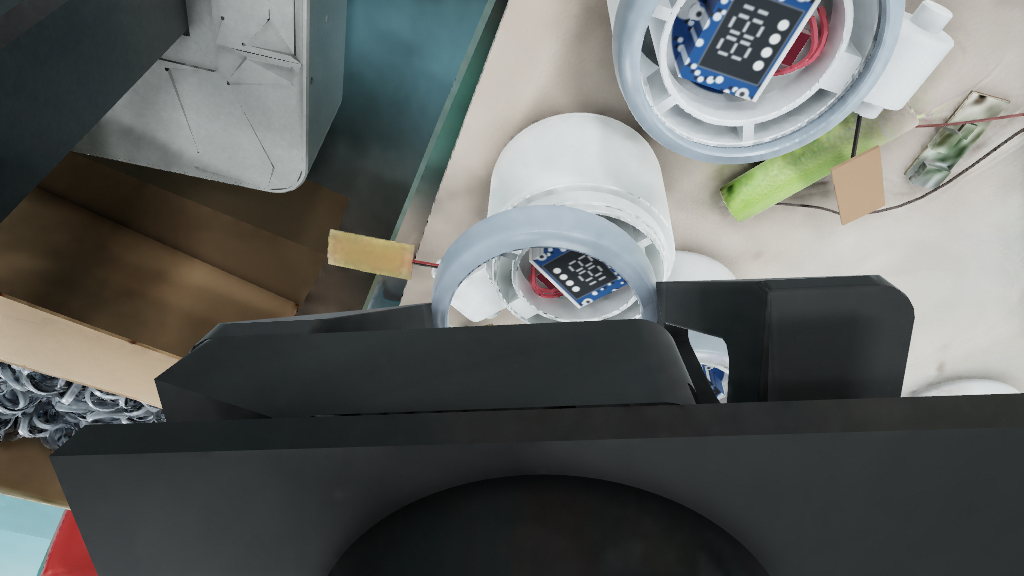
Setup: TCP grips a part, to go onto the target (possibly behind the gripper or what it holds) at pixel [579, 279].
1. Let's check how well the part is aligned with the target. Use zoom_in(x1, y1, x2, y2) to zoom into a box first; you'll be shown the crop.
zoom_in(300, 10, 720, 430)
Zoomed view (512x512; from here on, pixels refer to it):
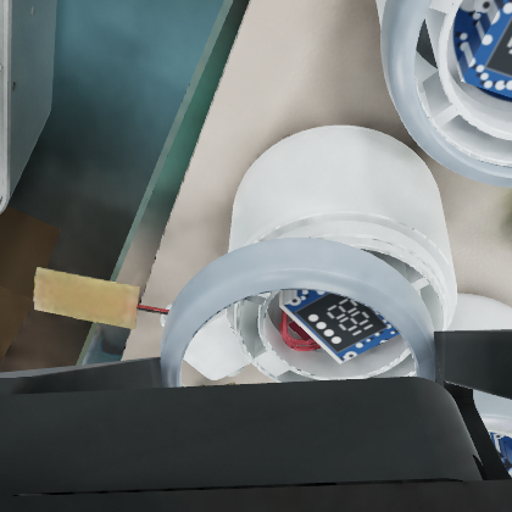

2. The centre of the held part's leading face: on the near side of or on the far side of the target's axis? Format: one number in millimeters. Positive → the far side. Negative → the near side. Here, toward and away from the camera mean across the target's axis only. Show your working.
Leading end at [297, 356], target at [340, 328]
Gap along the axis ≈ 17.8 mm
Pushed straight on, it lands at [297, 302]
Its miss has a component of 26.6 px to the near side
Scale that way ≈ 3.05 px/mm
Offset = 26.6 / 3.05 = 8.7 mm
Answer: -8.7

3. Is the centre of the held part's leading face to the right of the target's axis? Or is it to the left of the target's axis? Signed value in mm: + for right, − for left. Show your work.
Leading end at [297, 356], target at [340, 328]
Gap along the axis ≈ 17.8 mm
Pushed straight on, it lands at [297, 302]
Its miss has a component of 41.9 px left
Scale that way ≈ 4.18 px/mm
Offset = 41.9 / 4.18 = 10.0 mm
Answer: -10.0

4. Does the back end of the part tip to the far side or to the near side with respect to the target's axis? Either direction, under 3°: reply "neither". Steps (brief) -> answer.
Leading end at [297, 356]
10 mm back along its center line: [297, 385]
If it were straight, that would be at [297, 390]
The difference has a component of 4.7 px to the near side
At about 3.17 px/mm, that's 4.7 / 3.17 = 1.5 mm
Its back end leans asin(1.5 / 10) = 9° that way, so its leading end points to the far side
Answer: near side
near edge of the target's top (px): [340, 243]
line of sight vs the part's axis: 38°
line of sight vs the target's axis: 44°
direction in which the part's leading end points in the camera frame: [0.04, -0.59, 0.81]
